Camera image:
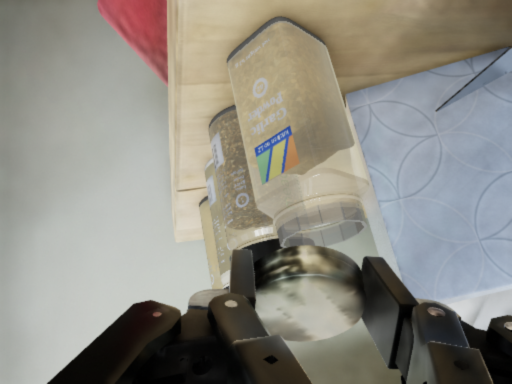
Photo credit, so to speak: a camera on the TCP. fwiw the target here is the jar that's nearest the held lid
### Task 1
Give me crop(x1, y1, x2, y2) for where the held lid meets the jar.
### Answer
crop(100, 104, 380, 384)
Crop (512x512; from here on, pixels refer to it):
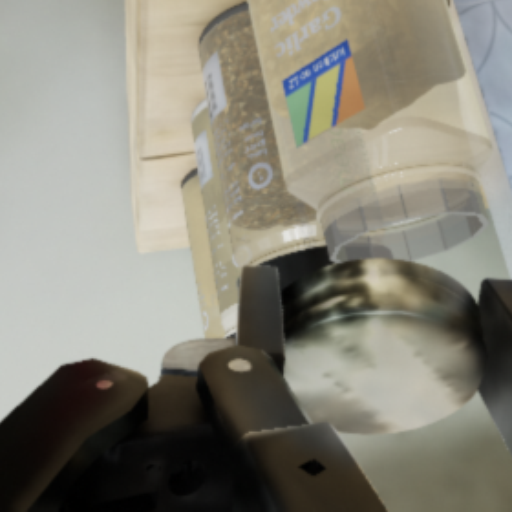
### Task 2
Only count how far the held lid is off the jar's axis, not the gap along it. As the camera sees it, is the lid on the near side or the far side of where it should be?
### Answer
the near side
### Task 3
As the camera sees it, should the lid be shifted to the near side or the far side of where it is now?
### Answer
the far side
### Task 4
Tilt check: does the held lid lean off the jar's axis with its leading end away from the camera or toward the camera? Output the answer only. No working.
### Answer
Away
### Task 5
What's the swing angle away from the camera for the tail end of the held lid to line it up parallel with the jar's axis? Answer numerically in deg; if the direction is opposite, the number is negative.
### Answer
27
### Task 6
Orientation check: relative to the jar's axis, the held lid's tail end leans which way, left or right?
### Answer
Left
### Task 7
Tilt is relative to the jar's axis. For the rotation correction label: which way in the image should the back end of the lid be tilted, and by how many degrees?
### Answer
Right, 5°
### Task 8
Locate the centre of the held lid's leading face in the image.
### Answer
x=370, y=329
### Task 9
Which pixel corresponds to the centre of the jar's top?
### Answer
x=408, y=241
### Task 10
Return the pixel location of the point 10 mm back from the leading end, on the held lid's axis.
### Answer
x=375, y=372
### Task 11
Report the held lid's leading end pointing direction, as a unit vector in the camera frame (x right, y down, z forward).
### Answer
[-0.01, -0.67, 0.74]
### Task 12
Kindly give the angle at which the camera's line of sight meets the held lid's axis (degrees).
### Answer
54
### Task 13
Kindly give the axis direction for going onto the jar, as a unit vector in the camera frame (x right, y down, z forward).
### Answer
[-0.18, -0.91, 0.38]
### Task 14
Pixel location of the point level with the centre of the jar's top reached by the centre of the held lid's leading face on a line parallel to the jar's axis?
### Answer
x=347, y=226
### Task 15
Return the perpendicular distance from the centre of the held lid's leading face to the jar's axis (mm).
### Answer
26.0
